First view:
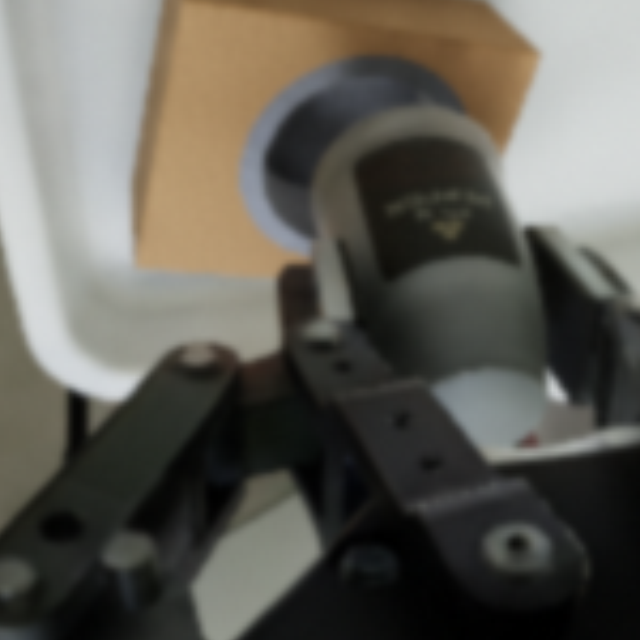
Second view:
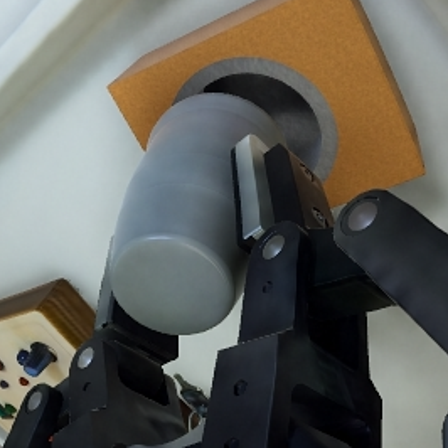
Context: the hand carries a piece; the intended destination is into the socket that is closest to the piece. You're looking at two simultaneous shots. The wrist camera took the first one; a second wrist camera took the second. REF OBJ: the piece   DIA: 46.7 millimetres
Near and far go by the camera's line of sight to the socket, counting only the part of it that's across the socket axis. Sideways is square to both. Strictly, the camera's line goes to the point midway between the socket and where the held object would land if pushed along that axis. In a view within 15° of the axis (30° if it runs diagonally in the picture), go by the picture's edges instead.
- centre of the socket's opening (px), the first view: (358, 165)
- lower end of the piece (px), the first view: (407, 189)
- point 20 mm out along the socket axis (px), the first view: (381, 213)
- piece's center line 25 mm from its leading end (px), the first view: (427, 256)
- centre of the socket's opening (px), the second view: (251, 139)
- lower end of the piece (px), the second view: (217, 160)
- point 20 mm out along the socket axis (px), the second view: (239, 169)
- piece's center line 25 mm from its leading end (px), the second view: (205, 194)
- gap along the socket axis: 8.1 mm
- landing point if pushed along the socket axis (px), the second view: (223, 148)
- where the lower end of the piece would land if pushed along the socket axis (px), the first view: (397, 171)
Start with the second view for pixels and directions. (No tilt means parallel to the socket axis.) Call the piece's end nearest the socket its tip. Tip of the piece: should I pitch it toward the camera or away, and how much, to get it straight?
Toward, 7°
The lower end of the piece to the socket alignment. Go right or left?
right
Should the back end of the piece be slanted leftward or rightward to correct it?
It should be slanted leftward.
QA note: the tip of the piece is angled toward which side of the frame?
Left
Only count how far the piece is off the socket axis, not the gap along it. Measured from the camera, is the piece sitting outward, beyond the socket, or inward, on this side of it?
Outward
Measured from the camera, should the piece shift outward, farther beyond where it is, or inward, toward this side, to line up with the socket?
Inward
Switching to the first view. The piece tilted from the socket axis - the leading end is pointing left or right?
right
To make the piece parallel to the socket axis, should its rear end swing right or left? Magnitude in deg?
right, 7 deg
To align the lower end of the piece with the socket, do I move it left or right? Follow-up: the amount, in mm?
left, 7.7 mm
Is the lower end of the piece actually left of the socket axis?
no
